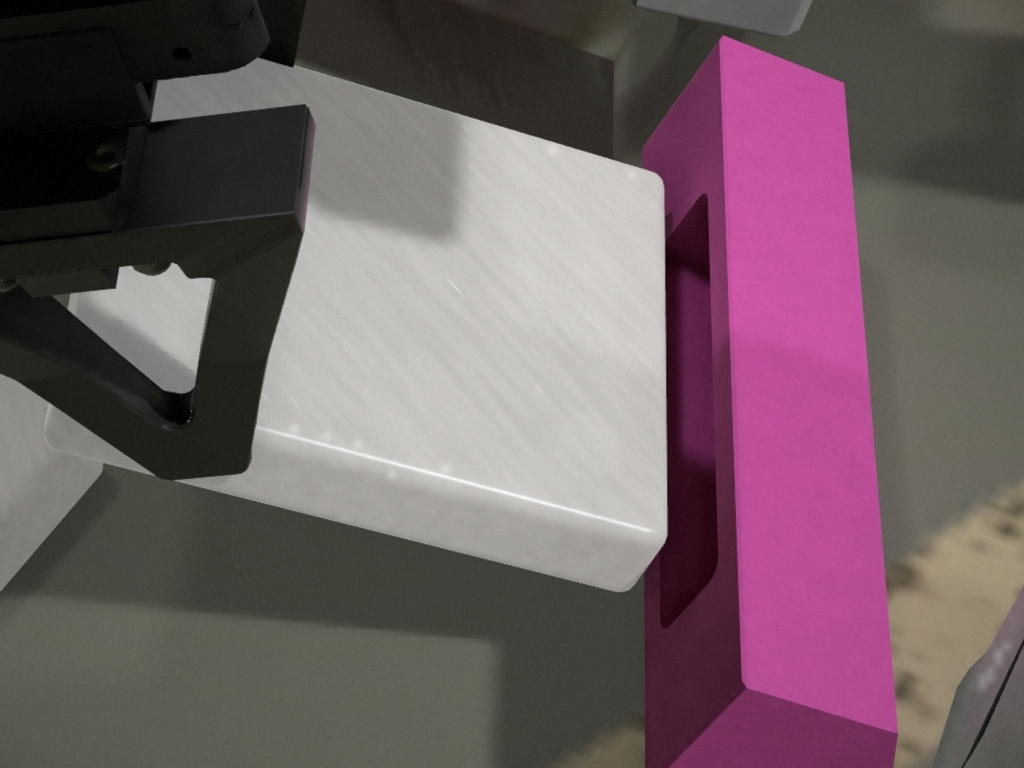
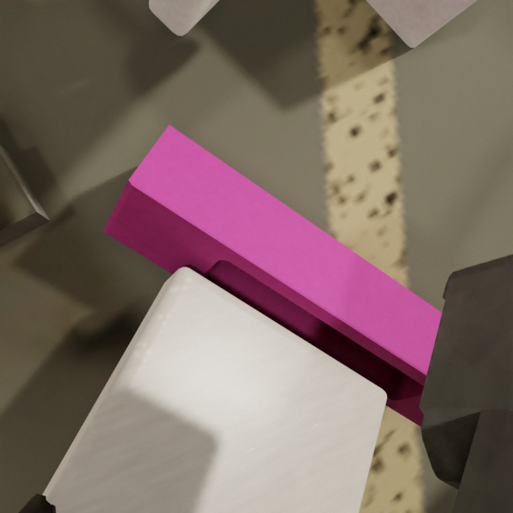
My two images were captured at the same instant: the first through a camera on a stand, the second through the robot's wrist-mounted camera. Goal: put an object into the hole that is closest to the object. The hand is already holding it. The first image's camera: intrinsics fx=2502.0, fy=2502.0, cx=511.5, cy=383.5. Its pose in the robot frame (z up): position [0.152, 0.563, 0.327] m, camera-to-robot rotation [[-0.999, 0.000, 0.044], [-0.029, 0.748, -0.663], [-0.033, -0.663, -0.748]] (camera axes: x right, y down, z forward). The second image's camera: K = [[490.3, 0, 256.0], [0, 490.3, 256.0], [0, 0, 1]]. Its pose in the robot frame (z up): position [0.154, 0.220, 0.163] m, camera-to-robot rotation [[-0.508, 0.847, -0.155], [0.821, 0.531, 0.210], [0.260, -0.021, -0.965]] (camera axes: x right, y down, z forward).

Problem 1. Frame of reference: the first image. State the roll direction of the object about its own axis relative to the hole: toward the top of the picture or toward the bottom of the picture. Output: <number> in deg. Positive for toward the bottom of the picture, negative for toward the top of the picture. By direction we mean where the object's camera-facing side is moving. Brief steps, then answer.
Across its leading end, its midline runs from (649, 203) to (651, 570)
Matched to the hole, that would run from (648, 205) to (652, 569)
So it's rolled about 1° toward the bottom of the picture
So: 1

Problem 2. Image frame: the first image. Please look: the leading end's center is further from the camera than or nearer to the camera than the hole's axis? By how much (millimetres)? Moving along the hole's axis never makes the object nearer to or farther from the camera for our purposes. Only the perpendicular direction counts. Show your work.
The first image: leading end at (650, 375), hole at (685, 399)
The second image: leading end at (280, 335), hole at (316, 336)
Let g be the gap along the axis, d the offset away from the first image's camera, and s the offset downward in the first image
s ≈ -1.9 mm
In the first image it looks 7.0 mm out along the axis: 0.93 g + 0.37 d = 7.0
In the second image it looks -11.5 mm across the axis (right is positive): -0.95 d + 0.31 s = -11.5
Solving: g = 3.0 mm, d = 11.5 mm
So: 11.5 mm further

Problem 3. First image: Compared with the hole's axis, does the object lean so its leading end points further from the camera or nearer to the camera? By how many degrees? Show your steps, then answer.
Leading end at (650, 375)
50 mm back along its center line: (375, 299)
If it were straight, that would be at (383, 284)
The difference has a component of 4.0 px further from the camera
At about 1.46 px/mm, that's 4.0 / 1.46 = 2.7 mm
Its rear end leans asin(2.7 / 50) = 3° that way, so its leading end points nearer to the camera
So: 3° nearer

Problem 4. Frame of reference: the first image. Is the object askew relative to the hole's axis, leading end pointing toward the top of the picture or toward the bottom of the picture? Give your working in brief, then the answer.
Leading end at (650, 375)
50 mm back along its center line: (375, 299)
If it were straight, that would be at (383, 284)
The difference has a component of 17.5 px toward the bottom of the picture
At about 6.0 px/mm, that's 17.5 / 6.0 = 2.9 mm
Its rear end leans asin(2.9 / 50) = 3° that way, so its leading end points toward the top of the picture
So: up

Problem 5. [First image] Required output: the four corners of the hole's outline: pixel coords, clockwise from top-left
(707, 185), (718, 572), (660, 636), (656, 253)

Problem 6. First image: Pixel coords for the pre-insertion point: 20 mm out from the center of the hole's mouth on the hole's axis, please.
(578, 363)

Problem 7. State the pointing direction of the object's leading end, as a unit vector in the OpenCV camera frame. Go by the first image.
[0.93, 0.25, 0.25]

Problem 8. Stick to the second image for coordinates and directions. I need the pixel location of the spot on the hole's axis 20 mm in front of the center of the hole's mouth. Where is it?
(299, 390)

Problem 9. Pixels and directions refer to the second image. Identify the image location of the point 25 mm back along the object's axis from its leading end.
(253, 404)

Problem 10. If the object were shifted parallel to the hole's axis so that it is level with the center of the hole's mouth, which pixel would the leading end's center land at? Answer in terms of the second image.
(283, 328)

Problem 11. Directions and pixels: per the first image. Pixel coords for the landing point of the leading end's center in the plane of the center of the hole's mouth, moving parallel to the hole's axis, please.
(665, 381)

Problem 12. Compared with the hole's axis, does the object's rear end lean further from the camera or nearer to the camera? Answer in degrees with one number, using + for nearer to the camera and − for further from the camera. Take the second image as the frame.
-4

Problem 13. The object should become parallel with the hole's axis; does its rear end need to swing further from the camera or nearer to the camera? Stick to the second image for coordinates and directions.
nearer
